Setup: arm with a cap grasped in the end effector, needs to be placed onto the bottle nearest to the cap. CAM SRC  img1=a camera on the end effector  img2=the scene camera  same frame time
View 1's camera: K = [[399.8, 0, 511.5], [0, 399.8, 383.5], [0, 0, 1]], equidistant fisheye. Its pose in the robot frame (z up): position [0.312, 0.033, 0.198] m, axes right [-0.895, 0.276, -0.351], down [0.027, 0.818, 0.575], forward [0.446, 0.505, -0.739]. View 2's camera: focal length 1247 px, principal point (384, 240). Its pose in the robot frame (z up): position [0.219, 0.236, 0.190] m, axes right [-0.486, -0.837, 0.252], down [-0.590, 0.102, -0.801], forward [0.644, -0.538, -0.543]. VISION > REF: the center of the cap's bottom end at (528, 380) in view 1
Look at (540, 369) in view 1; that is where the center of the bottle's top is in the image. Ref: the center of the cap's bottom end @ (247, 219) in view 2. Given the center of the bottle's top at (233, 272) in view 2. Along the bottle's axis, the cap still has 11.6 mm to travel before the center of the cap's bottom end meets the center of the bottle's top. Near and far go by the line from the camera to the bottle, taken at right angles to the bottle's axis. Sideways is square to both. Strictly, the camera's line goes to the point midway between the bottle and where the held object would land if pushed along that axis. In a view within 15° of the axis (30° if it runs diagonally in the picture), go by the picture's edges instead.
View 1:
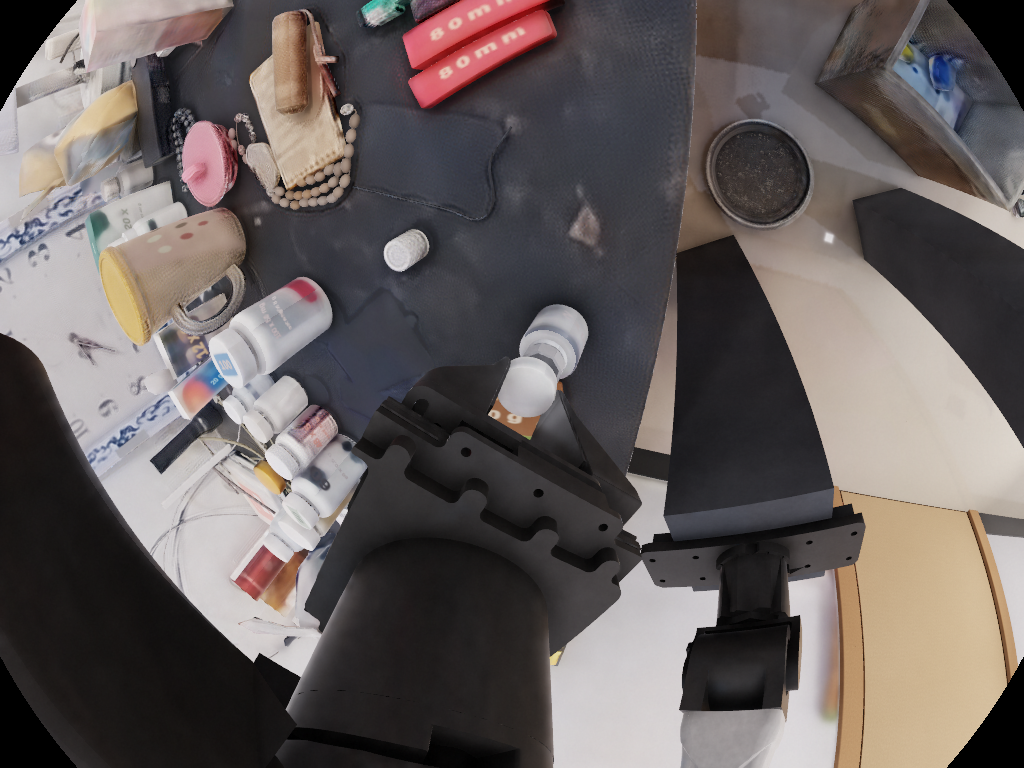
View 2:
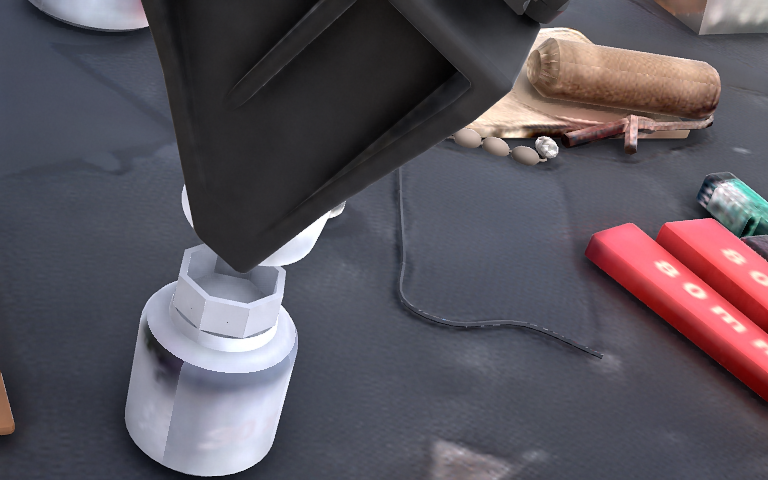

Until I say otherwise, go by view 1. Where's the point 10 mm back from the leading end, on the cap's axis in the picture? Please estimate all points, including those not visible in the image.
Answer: (525, 392)
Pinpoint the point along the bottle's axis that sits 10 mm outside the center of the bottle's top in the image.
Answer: (533, 381)
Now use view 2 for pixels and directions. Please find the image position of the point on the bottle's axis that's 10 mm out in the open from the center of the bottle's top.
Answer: (243, 231)
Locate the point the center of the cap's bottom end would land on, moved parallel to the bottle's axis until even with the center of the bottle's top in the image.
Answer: (236, 266)
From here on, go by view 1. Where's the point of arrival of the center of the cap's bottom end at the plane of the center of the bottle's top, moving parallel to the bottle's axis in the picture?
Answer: (536, 367)
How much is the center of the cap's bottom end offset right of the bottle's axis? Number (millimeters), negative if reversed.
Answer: -2.2
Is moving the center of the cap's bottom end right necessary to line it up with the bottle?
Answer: yes
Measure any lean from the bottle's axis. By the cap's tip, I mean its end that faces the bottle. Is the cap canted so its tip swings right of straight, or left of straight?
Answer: Left
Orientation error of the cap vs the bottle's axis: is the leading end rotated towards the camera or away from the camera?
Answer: away
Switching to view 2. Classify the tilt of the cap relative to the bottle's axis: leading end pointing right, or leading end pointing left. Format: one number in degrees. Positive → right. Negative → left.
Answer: -8.6
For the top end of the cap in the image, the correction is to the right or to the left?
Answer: left
